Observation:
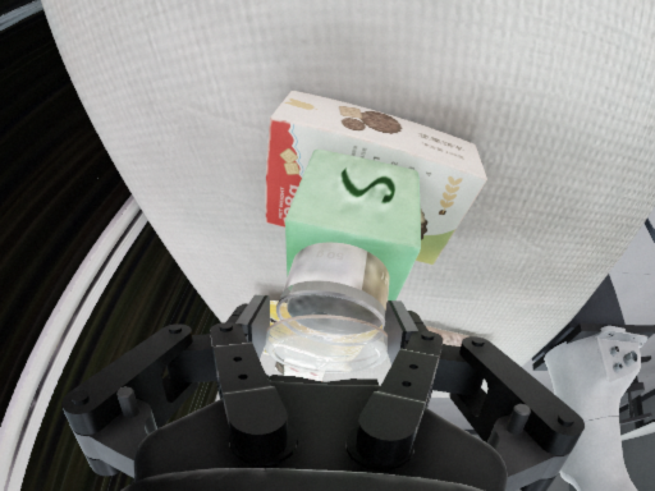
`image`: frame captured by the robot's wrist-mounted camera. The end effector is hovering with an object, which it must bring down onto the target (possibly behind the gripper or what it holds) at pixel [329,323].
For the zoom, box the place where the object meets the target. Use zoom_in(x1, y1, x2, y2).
zoom_in(240, 220, 430, 410)
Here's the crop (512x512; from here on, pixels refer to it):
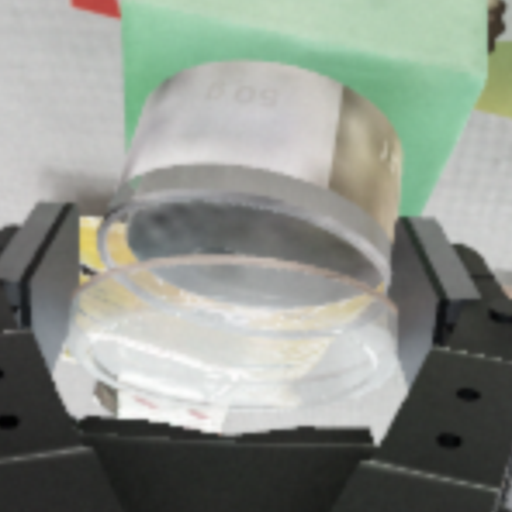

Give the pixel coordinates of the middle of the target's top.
(241, 279)

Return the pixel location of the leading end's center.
(234, 328)

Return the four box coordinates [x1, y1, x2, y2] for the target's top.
[94, 196, 395, 341]

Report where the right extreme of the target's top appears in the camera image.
(391, 307)

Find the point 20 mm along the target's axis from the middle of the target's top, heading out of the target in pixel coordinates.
(221, 373)

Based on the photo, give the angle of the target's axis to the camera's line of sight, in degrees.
64°

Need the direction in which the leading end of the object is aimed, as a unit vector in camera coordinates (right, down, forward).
[0.05, -0.77, 0.63]

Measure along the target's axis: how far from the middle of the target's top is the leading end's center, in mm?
10.7 mm

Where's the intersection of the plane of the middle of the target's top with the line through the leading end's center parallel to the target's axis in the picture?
(245, 279)

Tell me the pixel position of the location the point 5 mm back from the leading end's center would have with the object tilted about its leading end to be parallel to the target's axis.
(229, 352)

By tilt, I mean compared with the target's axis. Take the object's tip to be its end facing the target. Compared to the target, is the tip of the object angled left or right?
Left.

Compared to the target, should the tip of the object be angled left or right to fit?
Right.

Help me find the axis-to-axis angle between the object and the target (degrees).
8°
